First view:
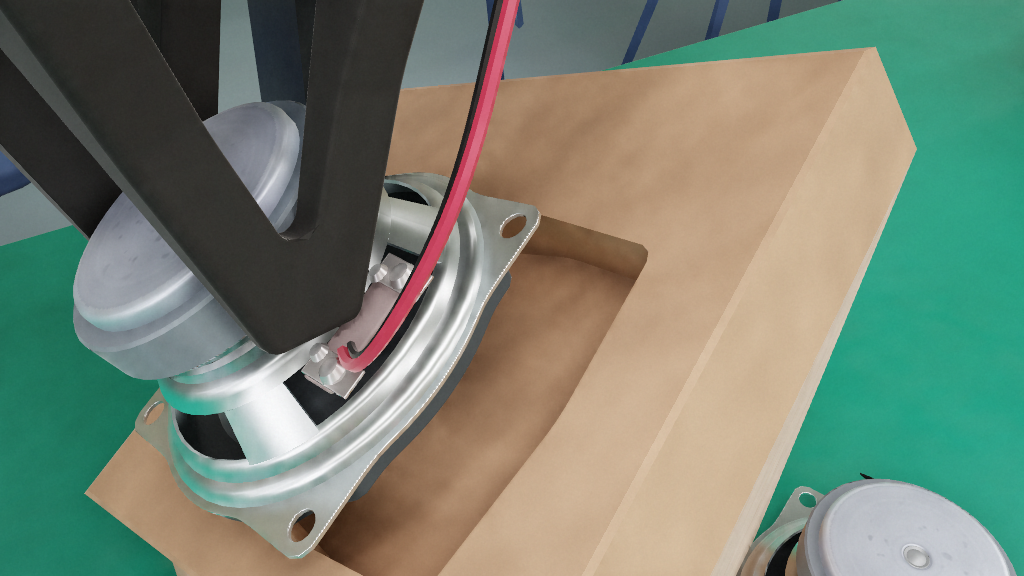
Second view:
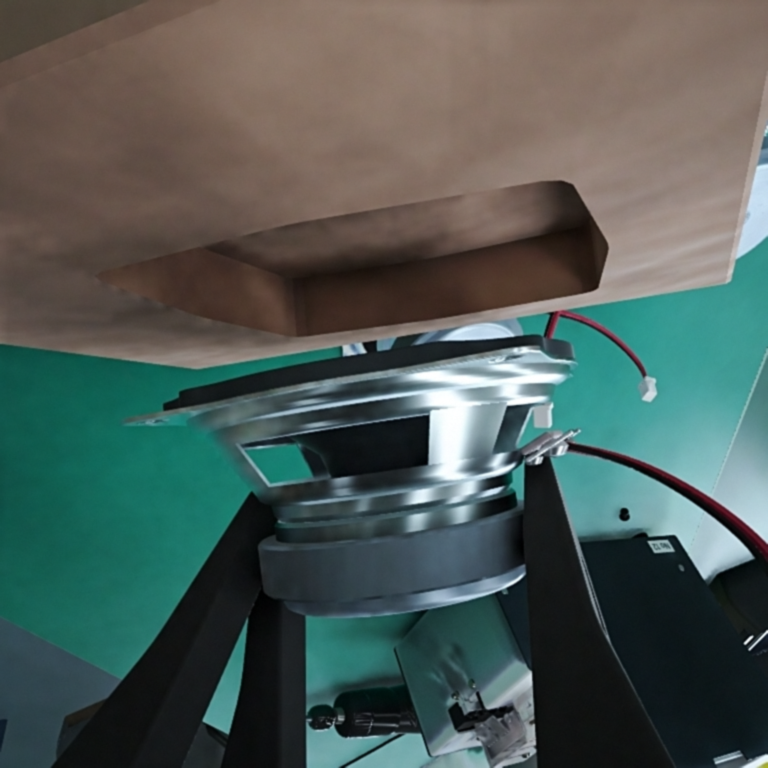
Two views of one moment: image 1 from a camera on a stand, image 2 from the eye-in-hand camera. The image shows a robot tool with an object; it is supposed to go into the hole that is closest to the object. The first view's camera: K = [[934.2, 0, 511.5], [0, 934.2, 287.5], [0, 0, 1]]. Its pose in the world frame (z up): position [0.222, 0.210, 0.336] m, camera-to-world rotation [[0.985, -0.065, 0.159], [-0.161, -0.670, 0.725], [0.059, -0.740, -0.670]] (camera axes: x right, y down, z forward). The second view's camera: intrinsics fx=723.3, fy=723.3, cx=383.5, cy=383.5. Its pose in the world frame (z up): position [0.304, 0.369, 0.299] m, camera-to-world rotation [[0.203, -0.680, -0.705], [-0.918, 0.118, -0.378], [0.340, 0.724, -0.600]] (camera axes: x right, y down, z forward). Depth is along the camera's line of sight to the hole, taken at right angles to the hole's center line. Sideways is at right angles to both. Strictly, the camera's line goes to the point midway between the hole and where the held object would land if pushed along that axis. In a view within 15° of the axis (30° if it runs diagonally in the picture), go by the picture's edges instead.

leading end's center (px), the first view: [332, 337]
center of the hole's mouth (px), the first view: [421, 365]
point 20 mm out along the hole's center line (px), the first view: [348, 295]
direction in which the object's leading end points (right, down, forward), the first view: [0.52, 0.58, 0.62]
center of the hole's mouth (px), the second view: [385, 284]
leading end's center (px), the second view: [376, 378]
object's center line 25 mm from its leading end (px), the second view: [397, 524]
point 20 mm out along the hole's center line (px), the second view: [396, 405]
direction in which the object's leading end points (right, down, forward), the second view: [-0.14, -0.99, 0.10]
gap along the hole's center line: 14.5 mm
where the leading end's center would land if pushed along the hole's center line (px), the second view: [369, 296]
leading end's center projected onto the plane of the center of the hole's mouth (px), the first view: [385, 385]
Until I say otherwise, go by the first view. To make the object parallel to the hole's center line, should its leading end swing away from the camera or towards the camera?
towards
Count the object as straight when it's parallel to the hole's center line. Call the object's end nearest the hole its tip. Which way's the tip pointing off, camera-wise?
Away from the camera.
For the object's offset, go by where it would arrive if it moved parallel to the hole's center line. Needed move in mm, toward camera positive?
3.8 mm
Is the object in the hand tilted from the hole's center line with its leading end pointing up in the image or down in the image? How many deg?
1° up
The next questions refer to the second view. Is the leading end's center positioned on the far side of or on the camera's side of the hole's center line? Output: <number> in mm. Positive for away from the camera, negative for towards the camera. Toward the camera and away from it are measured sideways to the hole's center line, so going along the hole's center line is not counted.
+7.2
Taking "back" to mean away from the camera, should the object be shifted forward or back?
forward
